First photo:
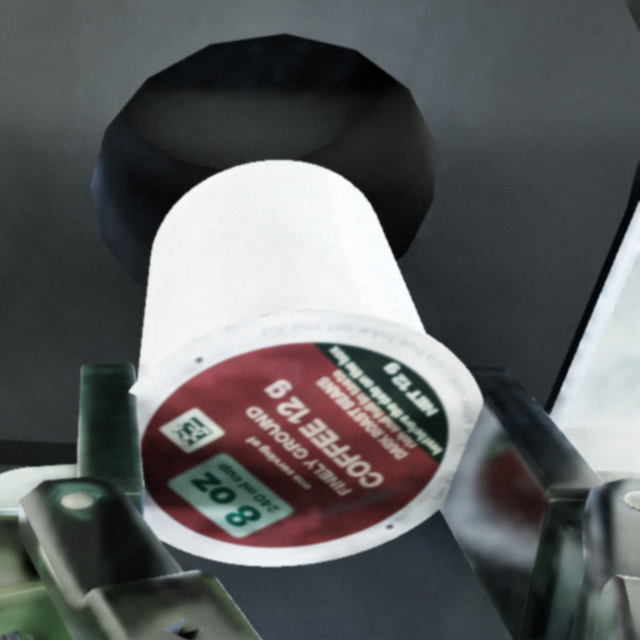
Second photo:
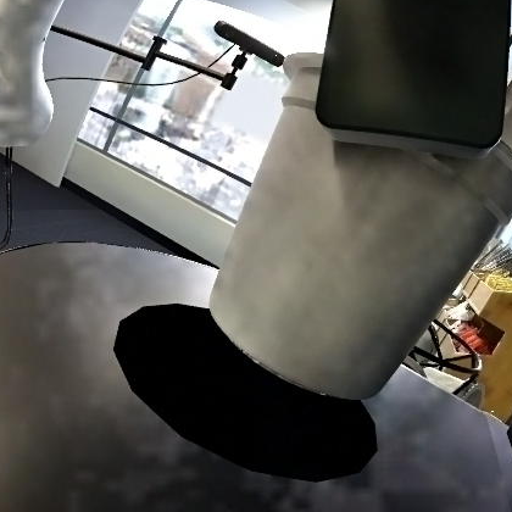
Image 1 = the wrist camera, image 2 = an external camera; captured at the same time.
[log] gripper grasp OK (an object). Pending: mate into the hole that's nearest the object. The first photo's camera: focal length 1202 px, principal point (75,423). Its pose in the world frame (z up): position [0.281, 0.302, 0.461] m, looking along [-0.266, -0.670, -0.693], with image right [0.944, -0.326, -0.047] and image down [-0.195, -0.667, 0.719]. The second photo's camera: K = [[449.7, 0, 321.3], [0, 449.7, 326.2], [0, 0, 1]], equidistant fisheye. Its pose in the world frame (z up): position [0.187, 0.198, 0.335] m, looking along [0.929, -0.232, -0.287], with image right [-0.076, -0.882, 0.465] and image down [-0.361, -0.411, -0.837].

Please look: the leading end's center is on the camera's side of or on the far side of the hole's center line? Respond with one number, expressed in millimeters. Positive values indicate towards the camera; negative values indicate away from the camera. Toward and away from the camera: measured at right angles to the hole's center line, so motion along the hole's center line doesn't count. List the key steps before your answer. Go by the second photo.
The second photo: leading end at (292,347), hole at (252,377)
The first photo: leading end at (263,248), hole at (261,191)
Let g be the gap along the axis, d the offset away from the second photo's camera, and s the offset to the right in the second photo
s ≈ 4.2 mm
In the second photo it looks 8.5 mm out along the axis: 0.89 g + 0.45 d - 0.01 s = 8.5
In the first photo it looks -0.6 mm across the axis (right is positive): 1.0 d - 0.04 s = -0.6
Solving: g = 9.8 mm, d = -0.4 mm
Answer: +0.4
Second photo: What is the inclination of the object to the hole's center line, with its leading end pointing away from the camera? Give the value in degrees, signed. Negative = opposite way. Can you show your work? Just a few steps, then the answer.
If it were straight, the object would be seen about 69° from end-on
It's seen about 71° from end-on
Its rear end leans 71 - 69 = 2° away from the camera, so its leading end points towards the camera
Answer: -2
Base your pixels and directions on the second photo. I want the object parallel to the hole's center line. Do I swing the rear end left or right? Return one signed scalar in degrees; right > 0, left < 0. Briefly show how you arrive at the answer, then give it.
Leading end at (292,347)
30 mm back along its center line: (371,203)
If it were straight, that would be at (371,203)
The difference has a component of 0.9 px right
At about 5.76 px/mm, that's 0.9 / 5.76 = 0.2 mm
Its rear end leans asin(0.2 / 30) = 0° that way
Answer: 0
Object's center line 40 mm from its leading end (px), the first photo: (288,427)
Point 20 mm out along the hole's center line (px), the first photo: (269,267)
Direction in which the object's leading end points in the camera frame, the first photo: [0.02, -0.72, 0.69]
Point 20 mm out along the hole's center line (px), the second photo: (297,289)
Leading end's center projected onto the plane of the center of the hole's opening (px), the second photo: (270,388)
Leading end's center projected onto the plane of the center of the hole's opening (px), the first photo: (259,212)
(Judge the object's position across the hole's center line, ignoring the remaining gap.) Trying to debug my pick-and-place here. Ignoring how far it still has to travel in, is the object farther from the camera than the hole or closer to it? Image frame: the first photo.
Farther
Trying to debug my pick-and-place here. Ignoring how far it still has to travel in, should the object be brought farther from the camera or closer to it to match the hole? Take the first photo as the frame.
Closer
